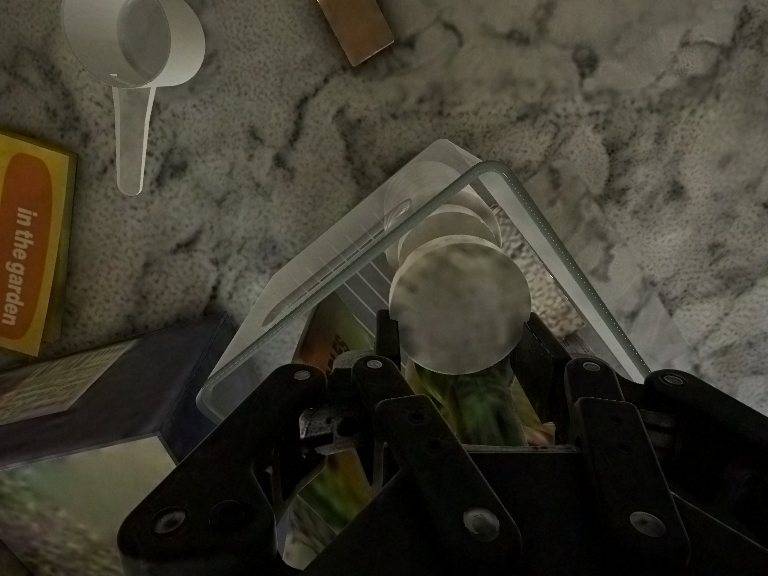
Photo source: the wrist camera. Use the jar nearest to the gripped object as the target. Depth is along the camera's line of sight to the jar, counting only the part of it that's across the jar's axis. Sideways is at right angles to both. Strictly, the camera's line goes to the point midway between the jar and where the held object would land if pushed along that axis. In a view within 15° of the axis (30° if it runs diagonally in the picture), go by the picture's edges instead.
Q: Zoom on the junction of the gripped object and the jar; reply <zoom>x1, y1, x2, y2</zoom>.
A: <zoom>310, 210, 550, 450</zoom>
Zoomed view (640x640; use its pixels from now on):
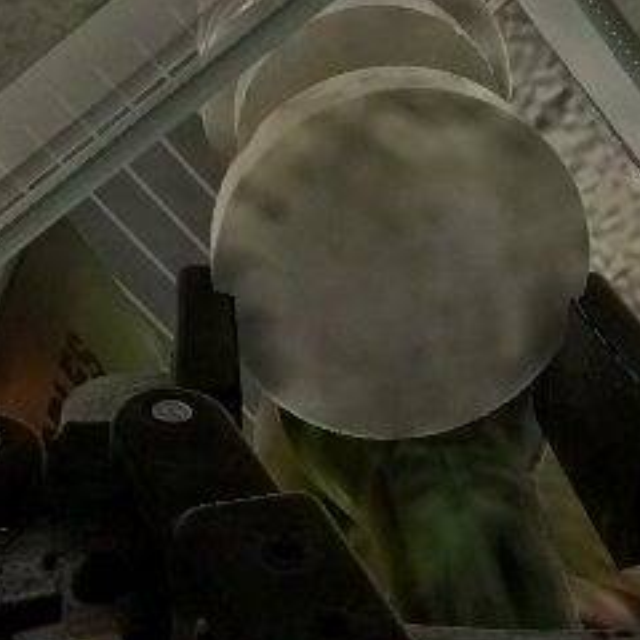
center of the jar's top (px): [371, 135]
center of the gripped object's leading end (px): [385, 236]
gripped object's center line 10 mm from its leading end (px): [398, 262]
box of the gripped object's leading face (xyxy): [211, 66, 561, 393]
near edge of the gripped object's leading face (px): [324, 75]
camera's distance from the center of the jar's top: 19.5 cm
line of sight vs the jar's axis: 22 deg
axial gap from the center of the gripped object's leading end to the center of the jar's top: 28.9 mm
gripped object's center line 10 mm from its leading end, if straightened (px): [397, 269]
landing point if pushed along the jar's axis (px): [358, 157]

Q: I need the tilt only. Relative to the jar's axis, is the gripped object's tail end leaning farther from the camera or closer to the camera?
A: closer

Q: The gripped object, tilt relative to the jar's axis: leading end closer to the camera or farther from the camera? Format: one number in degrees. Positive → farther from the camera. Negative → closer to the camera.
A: 5

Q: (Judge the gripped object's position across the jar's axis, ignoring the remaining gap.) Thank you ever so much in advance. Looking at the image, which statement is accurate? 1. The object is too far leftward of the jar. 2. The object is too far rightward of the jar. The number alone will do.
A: 1

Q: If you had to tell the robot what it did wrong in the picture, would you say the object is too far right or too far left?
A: I'd say it's too far left.

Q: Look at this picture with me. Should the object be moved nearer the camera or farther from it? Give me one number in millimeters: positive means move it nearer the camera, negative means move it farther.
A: +2.7 mm

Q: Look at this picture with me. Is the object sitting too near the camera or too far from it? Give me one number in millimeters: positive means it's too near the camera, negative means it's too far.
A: -2.7 mm
